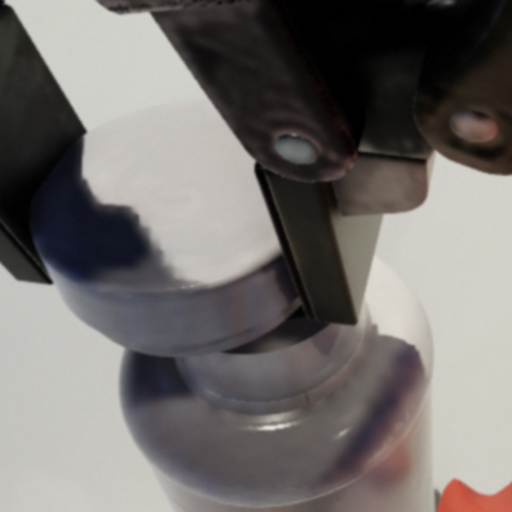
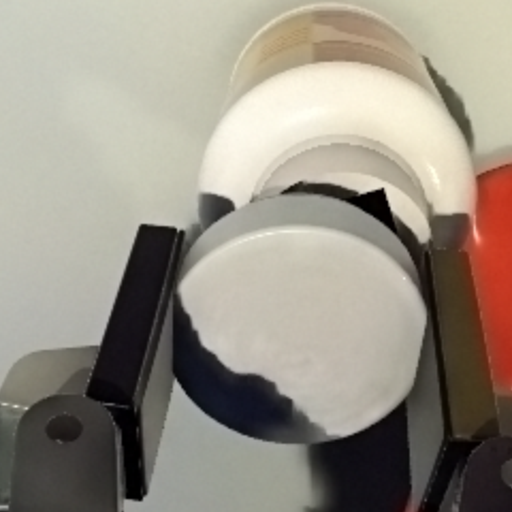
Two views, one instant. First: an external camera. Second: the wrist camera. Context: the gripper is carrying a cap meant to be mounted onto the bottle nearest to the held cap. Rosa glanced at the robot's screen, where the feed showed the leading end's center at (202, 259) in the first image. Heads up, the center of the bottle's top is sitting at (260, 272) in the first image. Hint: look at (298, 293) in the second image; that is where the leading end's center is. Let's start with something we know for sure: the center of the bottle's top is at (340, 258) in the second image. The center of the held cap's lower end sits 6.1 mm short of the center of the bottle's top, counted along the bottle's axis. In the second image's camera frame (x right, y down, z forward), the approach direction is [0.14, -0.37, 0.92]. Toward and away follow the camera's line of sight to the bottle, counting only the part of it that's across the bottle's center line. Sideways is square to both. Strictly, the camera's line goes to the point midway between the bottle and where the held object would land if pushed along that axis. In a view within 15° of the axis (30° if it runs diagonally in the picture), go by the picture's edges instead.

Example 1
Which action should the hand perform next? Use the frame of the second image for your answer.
Shift the cap 7 mm right and 3 mm toward the camera. Then push it straight on.
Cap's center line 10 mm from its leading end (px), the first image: (189, 213)
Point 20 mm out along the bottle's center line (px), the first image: (238, 181)
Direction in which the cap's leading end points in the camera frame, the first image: [-0.04, 0.69, 0.72]
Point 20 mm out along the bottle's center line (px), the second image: (344, 324)
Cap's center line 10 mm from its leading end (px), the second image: (297, 326)
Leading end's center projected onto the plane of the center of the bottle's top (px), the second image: (299, 274)
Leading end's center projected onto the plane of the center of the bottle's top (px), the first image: (210, 285)
